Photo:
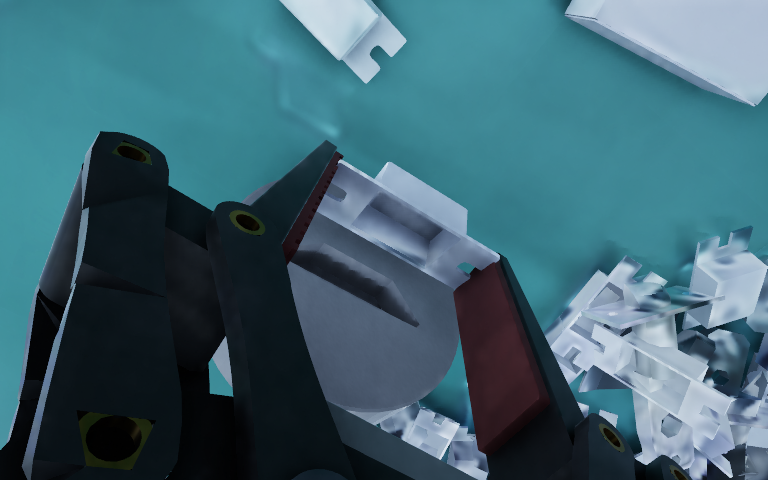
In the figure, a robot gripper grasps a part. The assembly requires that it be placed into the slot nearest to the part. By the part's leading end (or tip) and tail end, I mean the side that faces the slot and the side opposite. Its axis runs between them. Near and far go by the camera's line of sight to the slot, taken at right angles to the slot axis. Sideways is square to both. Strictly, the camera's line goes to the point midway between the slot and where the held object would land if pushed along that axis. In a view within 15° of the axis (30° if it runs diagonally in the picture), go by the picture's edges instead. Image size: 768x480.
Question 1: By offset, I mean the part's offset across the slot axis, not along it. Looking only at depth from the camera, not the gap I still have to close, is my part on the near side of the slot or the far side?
It's on the far side.
